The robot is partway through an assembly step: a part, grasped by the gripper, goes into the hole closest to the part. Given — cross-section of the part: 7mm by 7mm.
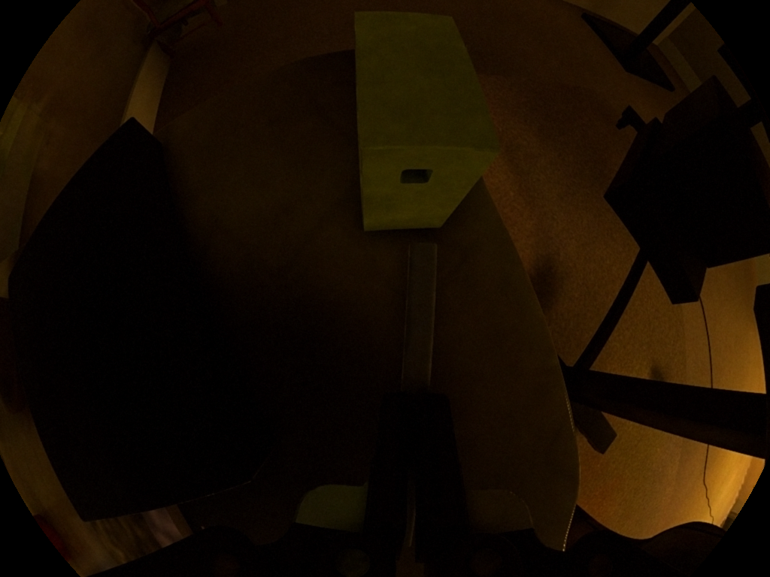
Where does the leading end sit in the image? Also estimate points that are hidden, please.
(422, 245)

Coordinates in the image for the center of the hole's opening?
(415, 176)

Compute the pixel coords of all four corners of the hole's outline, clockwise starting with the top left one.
(402, 169), (434, 169), (427, 183), (398, 183)

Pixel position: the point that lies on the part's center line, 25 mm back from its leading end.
(418, 341)

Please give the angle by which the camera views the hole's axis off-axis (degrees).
63

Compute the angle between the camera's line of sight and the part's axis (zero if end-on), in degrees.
77

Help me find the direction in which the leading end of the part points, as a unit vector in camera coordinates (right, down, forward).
[0.06, -1.00, 0.08]

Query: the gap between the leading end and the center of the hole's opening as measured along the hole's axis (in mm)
15.9

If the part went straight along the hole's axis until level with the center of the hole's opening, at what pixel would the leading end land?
(416, 191)

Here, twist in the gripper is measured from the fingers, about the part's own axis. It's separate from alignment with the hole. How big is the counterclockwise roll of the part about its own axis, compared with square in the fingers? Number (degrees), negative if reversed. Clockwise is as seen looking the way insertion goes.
-2

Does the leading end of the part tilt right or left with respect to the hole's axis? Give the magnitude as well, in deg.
8 degrees right

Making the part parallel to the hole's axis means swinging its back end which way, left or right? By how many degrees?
8 degrees right

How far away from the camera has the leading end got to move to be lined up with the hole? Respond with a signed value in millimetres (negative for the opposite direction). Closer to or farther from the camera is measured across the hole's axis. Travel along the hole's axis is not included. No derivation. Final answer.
-9.0

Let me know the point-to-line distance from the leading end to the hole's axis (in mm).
9.0
